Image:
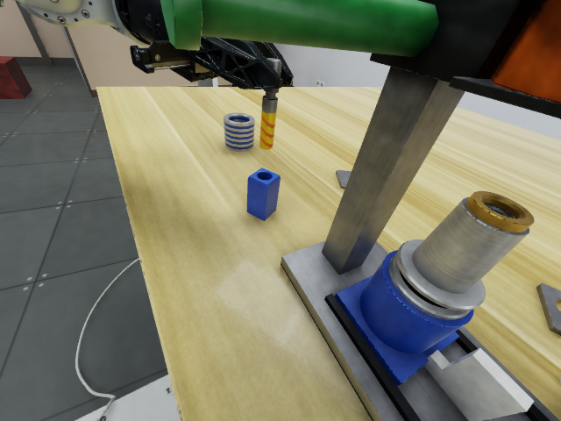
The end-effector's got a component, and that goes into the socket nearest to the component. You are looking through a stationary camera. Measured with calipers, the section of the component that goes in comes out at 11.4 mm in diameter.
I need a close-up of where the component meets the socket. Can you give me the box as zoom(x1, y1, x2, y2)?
zoom(200, 90, 310, 200)
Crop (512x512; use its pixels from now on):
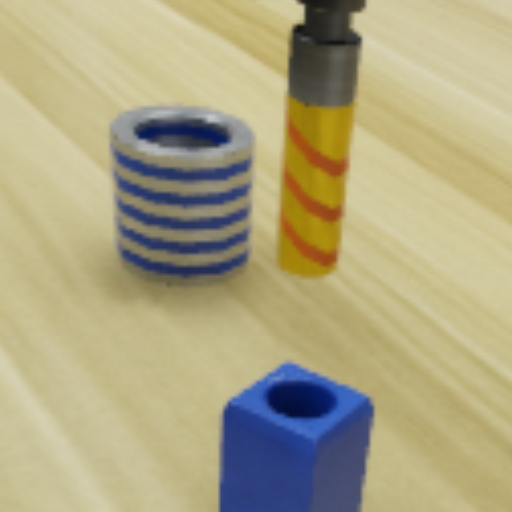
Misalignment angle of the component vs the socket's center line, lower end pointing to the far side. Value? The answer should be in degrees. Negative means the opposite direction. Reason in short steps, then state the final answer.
Lower end at [306, 263]
30 mm back along its center line: [320, 102]
If it were straight, that would be at [319, 101]
The difference has a component of 0.6 px to the near side
At about 1.87 px/mm, that's 0.6 / 1.87 = 0.3 mm
Its rear end leans asin(0.3 / 30) = 1° that way, so its lower end points to the far side
Answer: 1
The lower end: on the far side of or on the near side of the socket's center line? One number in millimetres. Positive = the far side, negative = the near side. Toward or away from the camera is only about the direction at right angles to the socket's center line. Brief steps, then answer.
Lower end at [306, 263], socket at [300, 398]
Gap along the axis ≈ 31.1 mm
Pushed straight in, it lands at [295, 401]
Its miss has a component of 4.1 px to the near side
Scale that way ≈ 2.55 px/mm
Offset = 4.1 / 2.55 = 1.6 mm
Answer: -1.6
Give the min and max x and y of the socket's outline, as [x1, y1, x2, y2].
[265, 379, 335, 417]
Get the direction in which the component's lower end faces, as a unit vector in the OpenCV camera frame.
[-0.13, 0.74, 0.66]
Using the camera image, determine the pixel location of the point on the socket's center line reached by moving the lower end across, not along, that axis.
[311, 260]
